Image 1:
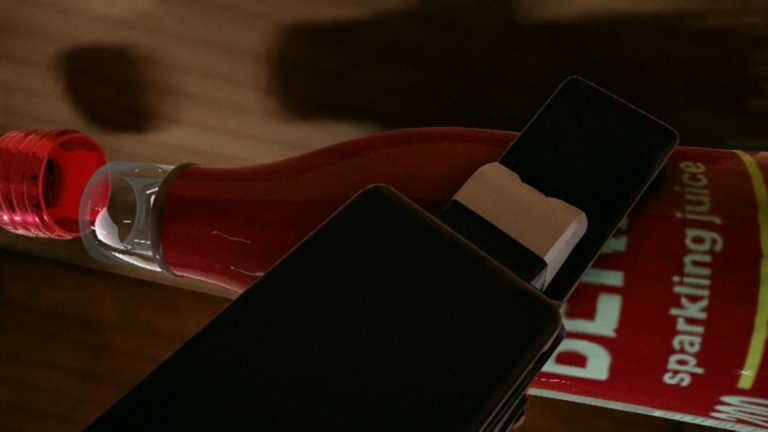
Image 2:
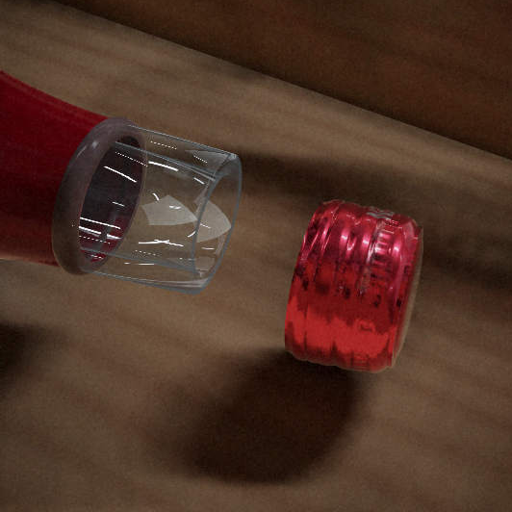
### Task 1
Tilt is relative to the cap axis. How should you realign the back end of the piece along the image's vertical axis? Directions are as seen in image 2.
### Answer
Tilt it down

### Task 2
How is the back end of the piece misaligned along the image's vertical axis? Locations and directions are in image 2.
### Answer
Tilted up

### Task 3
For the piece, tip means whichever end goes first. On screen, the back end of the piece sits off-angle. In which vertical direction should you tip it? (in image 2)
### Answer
Down

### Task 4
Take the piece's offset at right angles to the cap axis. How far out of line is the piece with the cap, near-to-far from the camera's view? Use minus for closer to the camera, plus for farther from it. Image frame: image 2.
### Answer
-7 mm

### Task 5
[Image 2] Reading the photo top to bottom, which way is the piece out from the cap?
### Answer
Toward the top

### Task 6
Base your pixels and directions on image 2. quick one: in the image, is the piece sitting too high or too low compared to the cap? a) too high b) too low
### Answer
a

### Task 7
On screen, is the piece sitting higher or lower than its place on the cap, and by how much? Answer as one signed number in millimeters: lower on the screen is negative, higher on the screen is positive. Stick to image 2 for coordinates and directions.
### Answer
+5 mm
